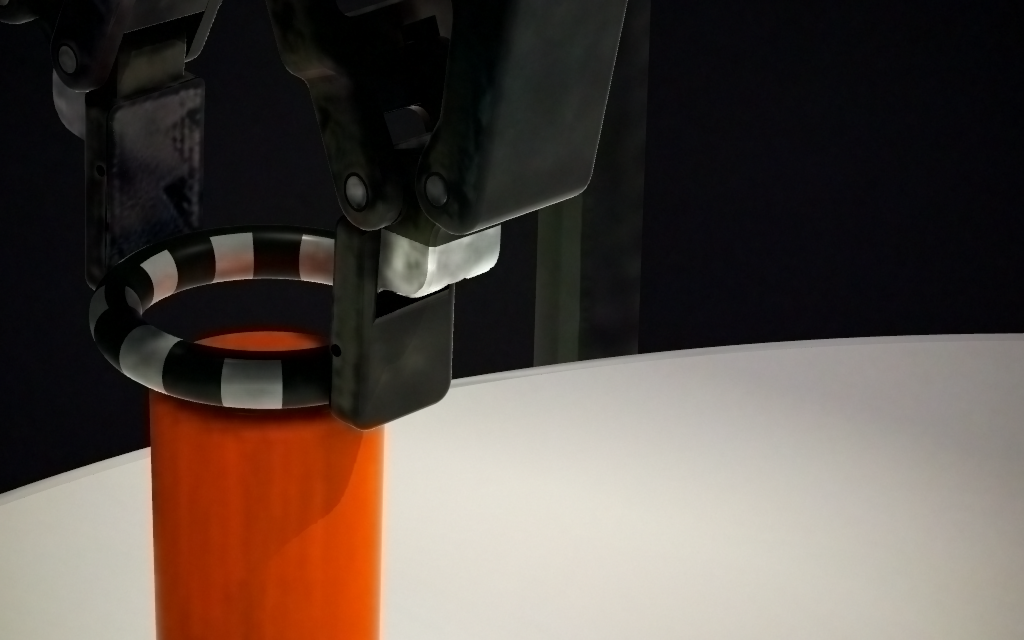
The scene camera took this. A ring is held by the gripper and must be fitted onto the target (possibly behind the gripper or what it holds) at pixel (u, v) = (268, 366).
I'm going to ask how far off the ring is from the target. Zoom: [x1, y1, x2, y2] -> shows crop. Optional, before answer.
[0, 40, 480, 520]
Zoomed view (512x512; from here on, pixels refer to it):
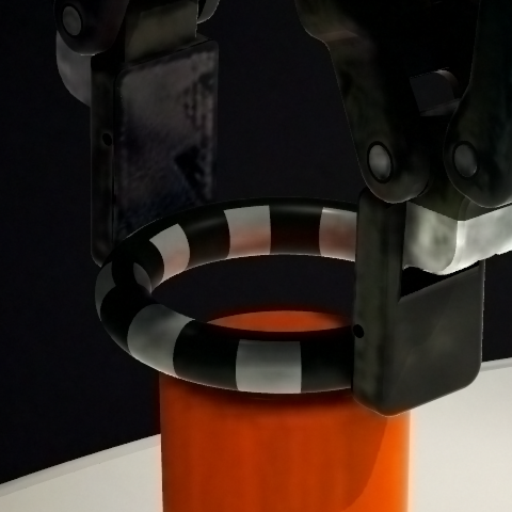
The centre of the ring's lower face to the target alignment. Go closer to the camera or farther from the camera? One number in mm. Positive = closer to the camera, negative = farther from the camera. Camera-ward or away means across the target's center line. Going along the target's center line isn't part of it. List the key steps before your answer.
Leading end at (284, 319), target at (285, 348)
Gap along the axis ≈ 5.2 mm
Pushed straight on, it lands at (284, 349)
Its miss has a component of 1.6 px closer to the camera
Scale that way ≈ 2.3 px/mm
Offset = 1.6 / 2.3 = 0.7 mm
Final answer: -0.7
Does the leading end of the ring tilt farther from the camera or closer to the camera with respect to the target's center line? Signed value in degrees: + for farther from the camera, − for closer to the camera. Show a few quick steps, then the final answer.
Leading end at (284, 319)
10 mm back along its center line: (284, 262)
If it were straight, that would be at (284, 260)
The difference has a component of 1.6 px closer to the camera
At about 2.2 px/mm, that's 1.6 / 2.2 = 0.7 mm
Its back end leans asin(0.7 / 10) = 4° that way, so its leading end points farther from the camera
Final answer: +4
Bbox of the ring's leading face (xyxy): [103, 244, 463, 399]
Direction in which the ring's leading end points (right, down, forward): [-0.03, 0.91, 0.42]
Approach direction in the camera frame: [-0.02, 0.93, 0.36]
